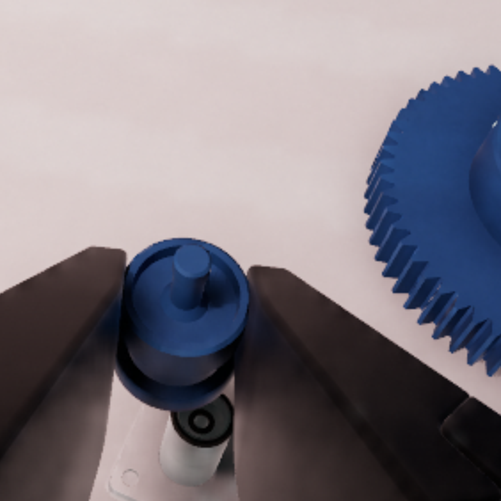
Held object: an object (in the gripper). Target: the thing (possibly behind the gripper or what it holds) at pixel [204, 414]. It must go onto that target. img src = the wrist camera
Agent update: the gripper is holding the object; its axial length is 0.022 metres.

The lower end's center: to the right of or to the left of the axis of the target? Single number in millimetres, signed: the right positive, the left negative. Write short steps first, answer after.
Lower end at (173, 351), target at (204, 414)
Gap along the axis ≈ 15.3 mm
Pushed straight on, it lands at (159, 406)
Its miss has a component of 44.6 px to the left
Scale that way ≈ 7.91 px/mm
Offset = 44.6 / 7.91 = 5.6 mm
Answer: -5.6

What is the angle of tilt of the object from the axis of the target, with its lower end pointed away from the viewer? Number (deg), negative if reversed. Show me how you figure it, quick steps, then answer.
If it were straight, the object would be seen about 28° from end-on
It's seen about 24° from end-on
Its rear end leans 28 - 24 = 4° toward the viewer, so its lower end points away from the viewer
Answer: 4

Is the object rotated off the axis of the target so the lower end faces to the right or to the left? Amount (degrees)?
1° right
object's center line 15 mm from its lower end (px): (186, 292)
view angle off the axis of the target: 25°
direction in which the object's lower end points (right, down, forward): [-0.04, 0.51, 0.86]
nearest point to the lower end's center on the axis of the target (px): (223, 361)
